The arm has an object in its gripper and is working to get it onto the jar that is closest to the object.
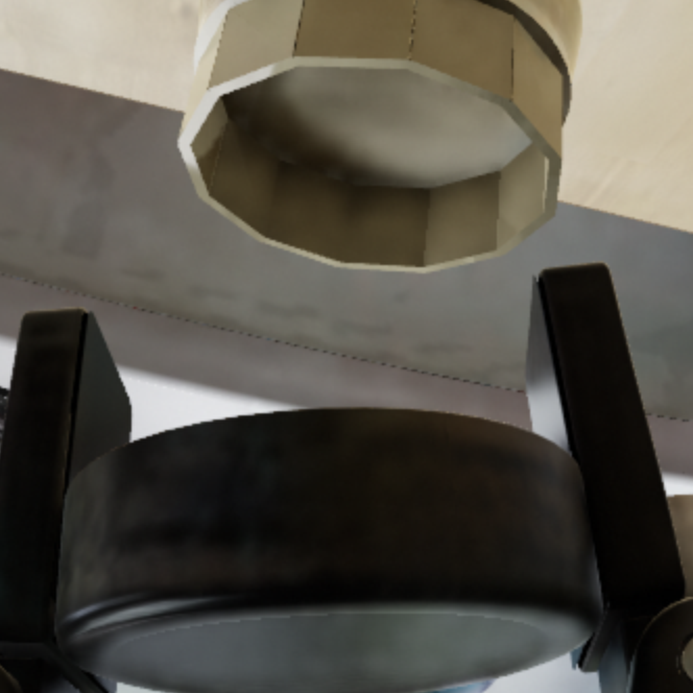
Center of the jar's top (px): (368,180)
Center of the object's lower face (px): (324,508)
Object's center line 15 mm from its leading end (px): (331,660)
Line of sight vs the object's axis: 69°
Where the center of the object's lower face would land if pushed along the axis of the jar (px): (370,182)

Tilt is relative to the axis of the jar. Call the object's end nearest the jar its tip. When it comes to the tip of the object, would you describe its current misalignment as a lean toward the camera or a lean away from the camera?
Away

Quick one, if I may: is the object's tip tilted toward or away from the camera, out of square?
Away

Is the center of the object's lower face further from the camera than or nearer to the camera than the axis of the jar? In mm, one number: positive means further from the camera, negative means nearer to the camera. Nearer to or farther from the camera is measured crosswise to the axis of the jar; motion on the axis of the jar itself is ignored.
0.3

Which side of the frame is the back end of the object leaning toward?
Right

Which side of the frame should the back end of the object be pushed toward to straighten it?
Left

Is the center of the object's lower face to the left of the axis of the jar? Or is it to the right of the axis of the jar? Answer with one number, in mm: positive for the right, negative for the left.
0.3

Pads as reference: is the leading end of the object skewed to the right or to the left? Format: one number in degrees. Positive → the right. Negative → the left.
0
